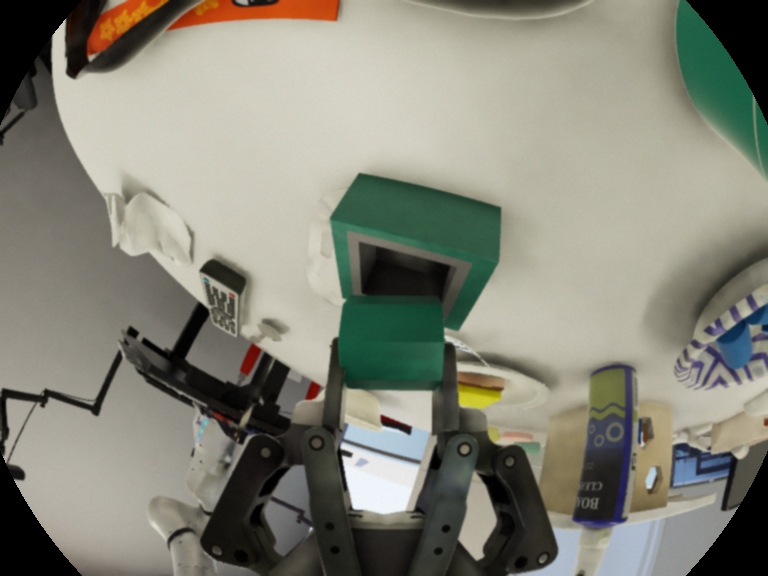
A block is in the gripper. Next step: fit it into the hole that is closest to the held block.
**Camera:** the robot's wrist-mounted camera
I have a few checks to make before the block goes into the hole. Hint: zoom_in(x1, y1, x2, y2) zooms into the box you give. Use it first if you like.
zoom_in(280, 200, 510, 430)
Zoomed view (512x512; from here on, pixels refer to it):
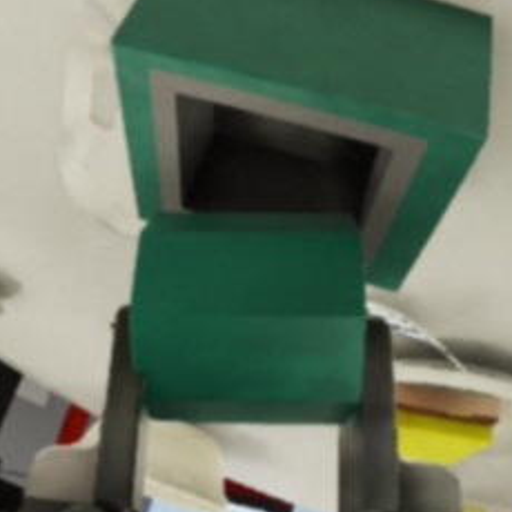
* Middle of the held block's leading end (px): [254, 233]
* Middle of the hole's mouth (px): [273, 182]
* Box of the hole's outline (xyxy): [175, 92, 394, 255]
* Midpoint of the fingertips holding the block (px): [251, 324]
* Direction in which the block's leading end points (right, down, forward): [0.05, -0.83, 0.56]
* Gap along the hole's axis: 5.8 mm
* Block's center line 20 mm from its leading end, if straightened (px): [226, 316]
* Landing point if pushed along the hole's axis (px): [261, 211]
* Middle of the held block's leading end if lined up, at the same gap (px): [266, 206]
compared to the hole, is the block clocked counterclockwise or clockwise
counterclockwise
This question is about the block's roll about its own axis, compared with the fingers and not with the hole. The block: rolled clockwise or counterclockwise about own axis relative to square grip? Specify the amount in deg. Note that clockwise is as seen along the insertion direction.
7° counterclockwise
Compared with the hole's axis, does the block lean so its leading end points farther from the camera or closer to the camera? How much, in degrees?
3° farther
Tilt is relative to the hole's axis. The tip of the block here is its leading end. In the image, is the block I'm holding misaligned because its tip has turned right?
No
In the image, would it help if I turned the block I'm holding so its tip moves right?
Yes
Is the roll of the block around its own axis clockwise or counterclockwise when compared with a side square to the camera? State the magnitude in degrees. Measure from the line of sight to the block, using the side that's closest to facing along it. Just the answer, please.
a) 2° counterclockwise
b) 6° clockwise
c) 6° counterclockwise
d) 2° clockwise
a
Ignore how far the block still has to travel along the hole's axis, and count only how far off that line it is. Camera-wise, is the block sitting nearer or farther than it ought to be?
farther
